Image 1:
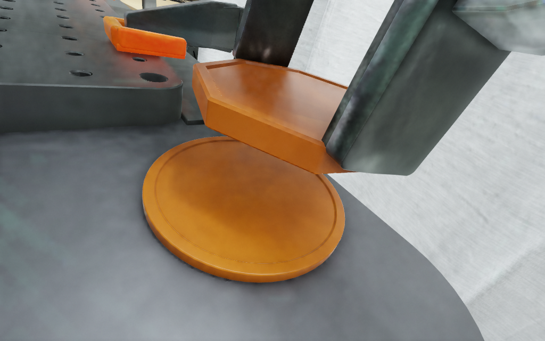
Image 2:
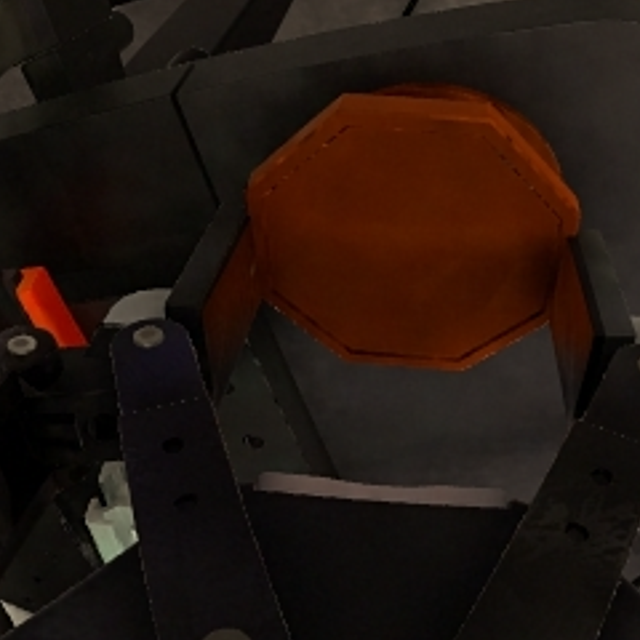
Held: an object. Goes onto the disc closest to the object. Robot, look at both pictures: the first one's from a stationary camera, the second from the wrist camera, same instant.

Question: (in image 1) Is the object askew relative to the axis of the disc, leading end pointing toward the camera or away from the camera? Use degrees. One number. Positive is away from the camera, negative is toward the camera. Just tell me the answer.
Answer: -0.7
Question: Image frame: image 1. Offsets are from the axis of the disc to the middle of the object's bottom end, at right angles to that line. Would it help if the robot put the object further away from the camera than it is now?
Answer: No
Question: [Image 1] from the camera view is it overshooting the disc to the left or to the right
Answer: to the right
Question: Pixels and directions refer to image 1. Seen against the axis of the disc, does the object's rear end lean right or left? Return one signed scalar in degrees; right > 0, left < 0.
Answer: -0.6
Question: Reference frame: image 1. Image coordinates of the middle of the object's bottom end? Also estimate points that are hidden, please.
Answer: (300, 113)
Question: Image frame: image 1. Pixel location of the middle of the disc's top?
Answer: (251, 184)
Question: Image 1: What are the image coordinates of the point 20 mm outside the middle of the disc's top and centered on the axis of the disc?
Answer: (265, 132)
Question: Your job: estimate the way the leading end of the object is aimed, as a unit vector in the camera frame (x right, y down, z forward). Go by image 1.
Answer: [-0.24, 0.81, 0.54]
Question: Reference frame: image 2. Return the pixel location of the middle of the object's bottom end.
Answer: (411, 236)
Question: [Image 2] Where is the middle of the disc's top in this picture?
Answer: (428, 214)
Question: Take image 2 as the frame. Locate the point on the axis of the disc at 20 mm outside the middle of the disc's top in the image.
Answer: (426, 267)
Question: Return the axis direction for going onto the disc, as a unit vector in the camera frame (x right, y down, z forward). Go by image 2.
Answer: [0.08, -0.63, 0.77]
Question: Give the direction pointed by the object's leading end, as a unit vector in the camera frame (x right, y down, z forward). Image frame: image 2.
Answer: [0.09, -0.63, 0.77]
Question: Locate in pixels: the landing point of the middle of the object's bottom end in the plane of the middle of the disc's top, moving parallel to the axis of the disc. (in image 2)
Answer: (415, 170)
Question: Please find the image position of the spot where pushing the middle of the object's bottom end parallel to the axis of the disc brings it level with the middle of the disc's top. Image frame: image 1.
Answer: (279, 176)
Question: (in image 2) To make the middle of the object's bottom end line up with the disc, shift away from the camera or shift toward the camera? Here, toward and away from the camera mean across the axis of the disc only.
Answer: Away
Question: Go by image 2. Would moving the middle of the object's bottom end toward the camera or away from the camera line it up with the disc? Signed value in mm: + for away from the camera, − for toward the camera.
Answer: 12.2
